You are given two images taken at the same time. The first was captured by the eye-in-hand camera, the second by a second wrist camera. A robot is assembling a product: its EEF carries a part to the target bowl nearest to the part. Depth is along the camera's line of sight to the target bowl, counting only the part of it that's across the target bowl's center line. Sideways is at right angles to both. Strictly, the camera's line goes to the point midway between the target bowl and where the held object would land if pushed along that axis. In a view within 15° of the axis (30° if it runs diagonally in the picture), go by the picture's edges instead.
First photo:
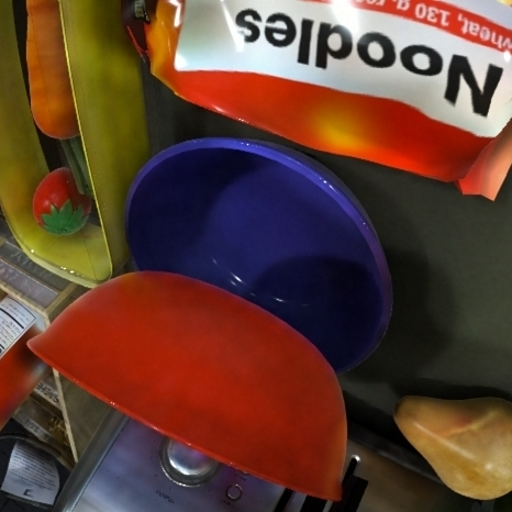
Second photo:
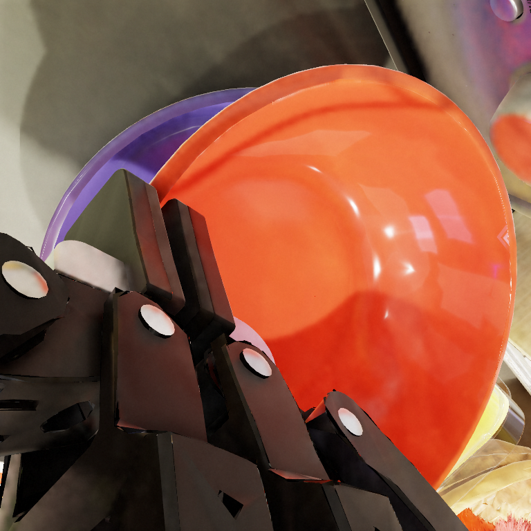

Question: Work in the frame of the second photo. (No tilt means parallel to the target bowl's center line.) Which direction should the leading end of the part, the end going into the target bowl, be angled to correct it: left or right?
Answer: right
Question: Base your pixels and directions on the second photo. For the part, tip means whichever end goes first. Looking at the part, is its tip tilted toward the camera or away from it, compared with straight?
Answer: away
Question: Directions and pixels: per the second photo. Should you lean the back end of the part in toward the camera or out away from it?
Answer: away
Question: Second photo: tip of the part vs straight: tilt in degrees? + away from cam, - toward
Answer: +8°
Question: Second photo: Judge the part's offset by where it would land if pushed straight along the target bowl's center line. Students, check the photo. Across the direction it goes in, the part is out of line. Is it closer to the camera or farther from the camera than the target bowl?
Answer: Closer
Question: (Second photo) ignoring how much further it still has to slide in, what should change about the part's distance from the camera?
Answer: make it farther
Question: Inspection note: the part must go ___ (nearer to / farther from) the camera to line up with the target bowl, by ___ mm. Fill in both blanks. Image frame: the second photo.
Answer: Farther from, 8 mm
